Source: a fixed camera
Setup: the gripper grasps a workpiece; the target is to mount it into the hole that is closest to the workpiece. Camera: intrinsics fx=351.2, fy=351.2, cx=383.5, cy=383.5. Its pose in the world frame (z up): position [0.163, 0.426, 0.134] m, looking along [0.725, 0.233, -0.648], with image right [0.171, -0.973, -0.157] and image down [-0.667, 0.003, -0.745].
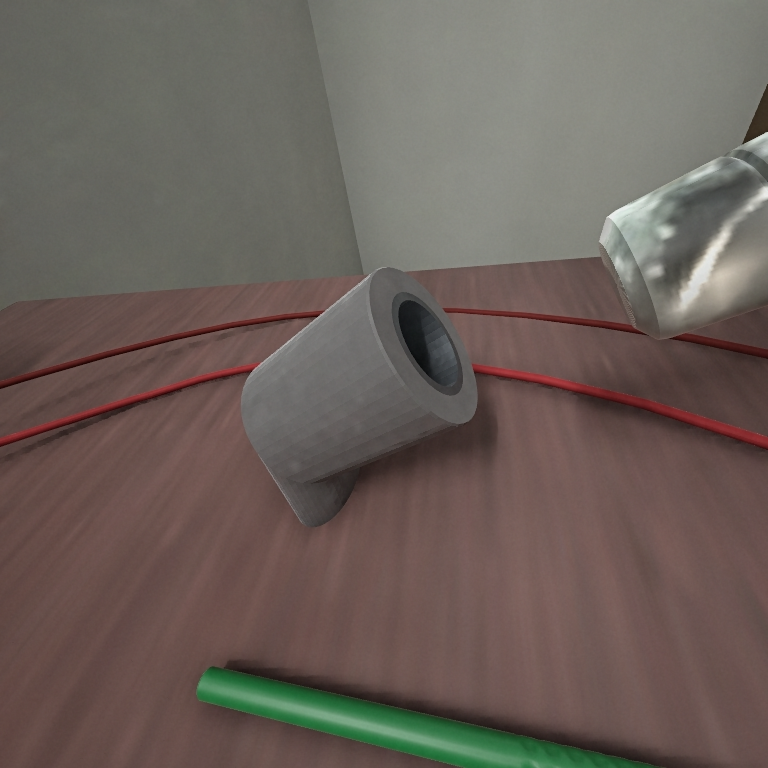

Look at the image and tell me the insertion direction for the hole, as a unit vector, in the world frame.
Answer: [0.00, 0.84, -0.54]

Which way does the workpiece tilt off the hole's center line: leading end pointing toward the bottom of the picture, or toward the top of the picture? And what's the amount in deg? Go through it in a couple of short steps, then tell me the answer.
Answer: Leading end at (616, 285)
10 mm back along its center line: (692, 253)
If it were straight, that would be at (690, 247)
The difference has a component of 6.4 px toward the bottom of the picture
At about 6.75 px/mm, that's 6.4 / 6.75 = 0.9 mm
Its rear end leans asin(0.9 / 10) = 5° that way, so its leading end points toward the top of the picture
Answer: Up, 5 degrees

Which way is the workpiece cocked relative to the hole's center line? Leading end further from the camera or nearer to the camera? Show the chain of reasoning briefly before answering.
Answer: If it were straight, the workpiece would be seen about 92° from end-on
It's seen about 95° from end-on
Its rear end leans 95 - 92 = 3° further from the camera, so its leading end points nearer to the camera
Answer: Nearer

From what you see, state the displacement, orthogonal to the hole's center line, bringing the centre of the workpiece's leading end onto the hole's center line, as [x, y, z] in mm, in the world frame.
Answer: [9.7, 1.8, 2.8]

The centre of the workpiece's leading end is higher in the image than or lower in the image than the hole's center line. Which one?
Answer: Lower

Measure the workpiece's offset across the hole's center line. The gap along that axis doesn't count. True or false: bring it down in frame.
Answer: False

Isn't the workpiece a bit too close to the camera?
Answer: Yes
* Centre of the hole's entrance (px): (430, 342)
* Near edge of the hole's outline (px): (409, 351)
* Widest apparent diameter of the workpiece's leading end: 119 px
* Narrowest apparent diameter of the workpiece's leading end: 14 px
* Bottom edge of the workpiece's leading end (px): (639, 339)
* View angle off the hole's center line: 67 degrees
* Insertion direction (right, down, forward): [-0.73, 0.41, 0.55]
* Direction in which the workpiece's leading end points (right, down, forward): [-0.79, 0.33, 0.51]
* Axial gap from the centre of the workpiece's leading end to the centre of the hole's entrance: 36.3 mm
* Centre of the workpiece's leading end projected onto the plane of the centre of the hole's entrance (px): (435, 378)
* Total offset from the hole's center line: 10.2 mm
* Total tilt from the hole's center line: 6 degrees
